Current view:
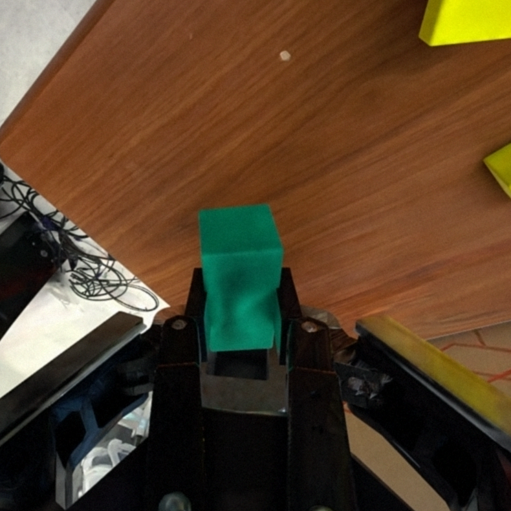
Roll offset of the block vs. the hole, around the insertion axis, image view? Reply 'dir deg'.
ccw 9.8
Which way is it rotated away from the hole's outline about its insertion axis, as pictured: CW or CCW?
CCW
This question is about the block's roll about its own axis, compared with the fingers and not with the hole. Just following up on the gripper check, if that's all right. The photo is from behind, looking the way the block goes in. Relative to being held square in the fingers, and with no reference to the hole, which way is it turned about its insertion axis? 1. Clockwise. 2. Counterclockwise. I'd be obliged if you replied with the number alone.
2
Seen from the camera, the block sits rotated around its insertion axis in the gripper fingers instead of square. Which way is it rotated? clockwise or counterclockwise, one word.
counterclockwise
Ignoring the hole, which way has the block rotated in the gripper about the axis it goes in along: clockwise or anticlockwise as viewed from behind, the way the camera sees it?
anticlockwise
